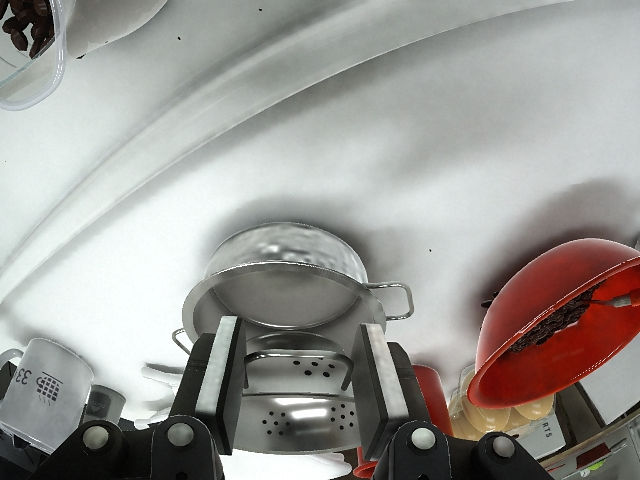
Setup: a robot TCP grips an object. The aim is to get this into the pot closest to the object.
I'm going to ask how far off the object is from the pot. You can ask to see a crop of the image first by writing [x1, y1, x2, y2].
[110, 150, 440, 480]
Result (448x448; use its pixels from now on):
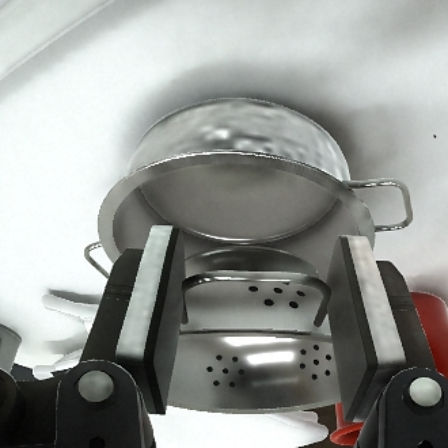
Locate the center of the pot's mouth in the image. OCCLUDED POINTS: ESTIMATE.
(235, 253)
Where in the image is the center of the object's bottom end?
(245, 285)
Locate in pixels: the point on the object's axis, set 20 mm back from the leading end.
(246, 332)
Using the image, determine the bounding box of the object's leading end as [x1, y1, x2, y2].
[172, 245, 319, 314]
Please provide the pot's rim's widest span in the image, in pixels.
251
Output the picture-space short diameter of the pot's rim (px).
144
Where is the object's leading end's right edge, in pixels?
(318, 285)
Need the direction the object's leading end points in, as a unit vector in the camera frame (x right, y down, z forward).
[-0.05, -0.65, 0.76]
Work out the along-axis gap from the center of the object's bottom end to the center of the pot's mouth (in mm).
3.7
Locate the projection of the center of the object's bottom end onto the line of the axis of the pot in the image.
(234, 262)
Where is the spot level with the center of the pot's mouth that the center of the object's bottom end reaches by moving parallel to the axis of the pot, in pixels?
(246, 277)
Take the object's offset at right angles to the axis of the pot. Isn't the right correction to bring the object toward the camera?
Yes
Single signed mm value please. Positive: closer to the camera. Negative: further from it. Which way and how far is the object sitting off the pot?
-16.3
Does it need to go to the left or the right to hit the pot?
left
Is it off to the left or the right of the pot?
right
